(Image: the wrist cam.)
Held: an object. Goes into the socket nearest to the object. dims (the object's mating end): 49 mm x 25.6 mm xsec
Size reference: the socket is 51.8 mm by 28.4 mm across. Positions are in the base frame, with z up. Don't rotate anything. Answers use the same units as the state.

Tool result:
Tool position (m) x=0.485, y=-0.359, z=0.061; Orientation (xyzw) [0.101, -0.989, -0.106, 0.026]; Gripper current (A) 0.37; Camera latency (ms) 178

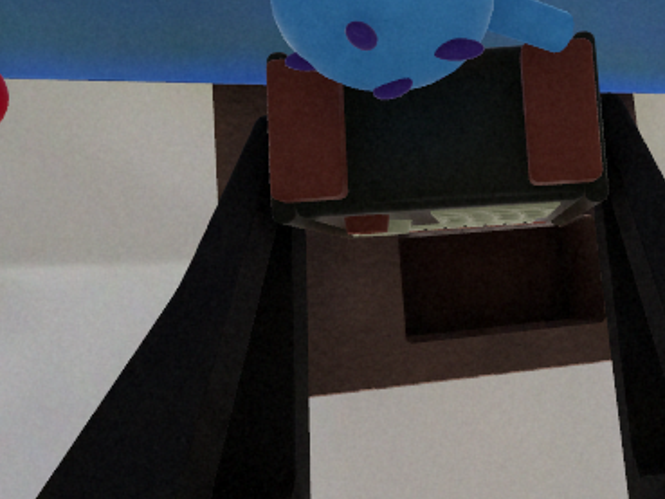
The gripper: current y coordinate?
-0.359
